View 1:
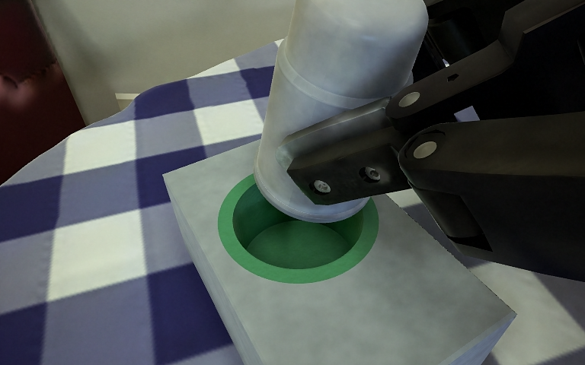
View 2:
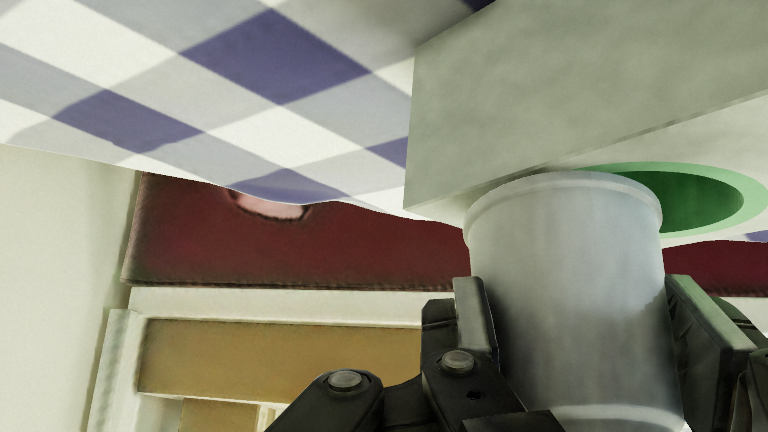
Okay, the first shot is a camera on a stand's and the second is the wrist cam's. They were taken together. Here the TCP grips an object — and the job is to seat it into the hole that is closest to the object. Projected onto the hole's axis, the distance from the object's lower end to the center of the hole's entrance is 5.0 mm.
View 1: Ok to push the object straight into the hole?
No. Swing the object's rear end 10 deg left and 8 deg away from the camera, pivoting on its leading end. Shift the object 5.6 mm left and 16.7 mm toward the camera. Then guide it straight in.
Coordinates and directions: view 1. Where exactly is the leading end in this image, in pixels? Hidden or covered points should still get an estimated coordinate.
[313, 172]
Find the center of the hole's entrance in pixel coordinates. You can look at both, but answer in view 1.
[297, 214]
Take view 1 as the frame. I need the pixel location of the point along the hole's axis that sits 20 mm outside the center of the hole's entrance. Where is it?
[297, 171]
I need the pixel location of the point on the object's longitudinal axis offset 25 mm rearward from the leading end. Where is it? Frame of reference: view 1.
[328, 123]
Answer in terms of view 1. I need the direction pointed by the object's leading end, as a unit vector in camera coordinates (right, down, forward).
[-0.15, 0.62, 0.77]
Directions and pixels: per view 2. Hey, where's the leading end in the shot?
[559, 221]
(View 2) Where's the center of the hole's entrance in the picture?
[635, 206]
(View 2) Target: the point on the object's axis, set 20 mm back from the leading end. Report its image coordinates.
[568, 301]
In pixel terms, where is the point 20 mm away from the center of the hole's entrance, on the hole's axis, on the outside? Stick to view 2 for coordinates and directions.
[637, 290]
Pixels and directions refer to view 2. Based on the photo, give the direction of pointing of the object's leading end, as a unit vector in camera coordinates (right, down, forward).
[0.02, -0.87, 0.49]
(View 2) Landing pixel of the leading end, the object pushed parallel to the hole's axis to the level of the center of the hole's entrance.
[559, 201]
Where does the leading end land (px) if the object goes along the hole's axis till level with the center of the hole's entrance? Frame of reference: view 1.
[313, 182]
